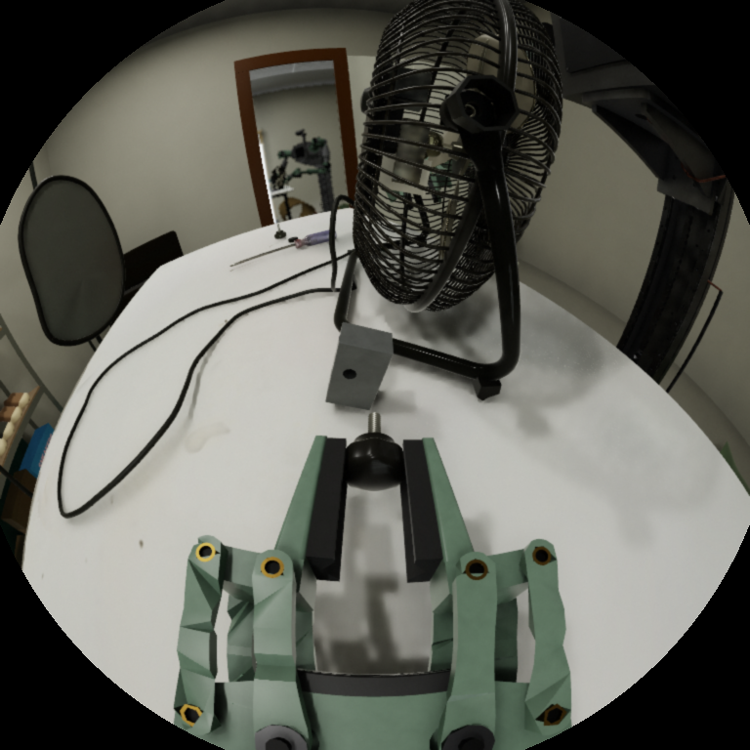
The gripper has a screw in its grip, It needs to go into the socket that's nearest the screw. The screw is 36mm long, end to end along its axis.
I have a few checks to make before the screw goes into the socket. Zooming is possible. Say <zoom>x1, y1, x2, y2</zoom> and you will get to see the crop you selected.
<zoom>300, 340, 460, 500</zoom>
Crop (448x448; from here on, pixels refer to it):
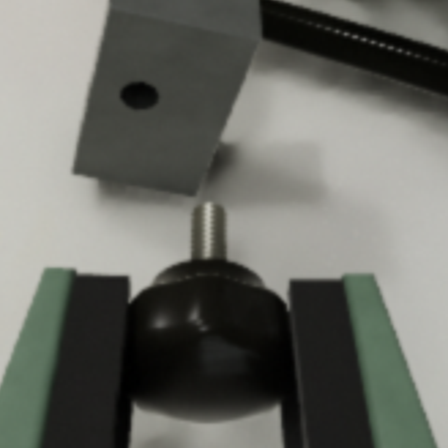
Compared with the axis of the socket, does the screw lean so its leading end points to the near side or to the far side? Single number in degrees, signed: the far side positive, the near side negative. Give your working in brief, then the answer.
If it were straight, the screw would be seen about 52° from end-on
It's seen about 46° from end-on
Its tail end leans 52 - 46 = 6° to the near side, so its leading end points to the far side
Answer: +6
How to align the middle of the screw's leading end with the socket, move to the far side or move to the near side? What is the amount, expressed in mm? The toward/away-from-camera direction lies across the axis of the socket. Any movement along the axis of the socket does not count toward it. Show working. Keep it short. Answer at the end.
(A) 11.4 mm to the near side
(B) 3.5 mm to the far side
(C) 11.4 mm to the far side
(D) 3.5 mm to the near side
Leading end at [209, 214], socket at [139, 96]
Gap along the axis ≈ 31.3 mm
Pushed straight in, it lands at [210, 87]
Its miss has a component of 12.9 px to the near side
Scale that way ≈ 3.73 px/mm
Offset = 12.9 / 3.73 = 3.5 mm
Answer: B
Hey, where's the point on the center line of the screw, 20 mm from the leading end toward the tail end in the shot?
[207, 310]
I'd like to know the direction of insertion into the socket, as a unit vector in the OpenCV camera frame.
[0.01, -0.69, 0.73]
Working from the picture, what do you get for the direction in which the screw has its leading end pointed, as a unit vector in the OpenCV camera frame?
[0.01, -0.61, 0.79]
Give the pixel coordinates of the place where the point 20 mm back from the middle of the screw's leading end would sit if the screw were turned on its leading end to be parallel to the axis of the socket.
[207, 318]
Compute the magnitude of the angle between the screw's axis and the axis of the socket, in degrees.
6
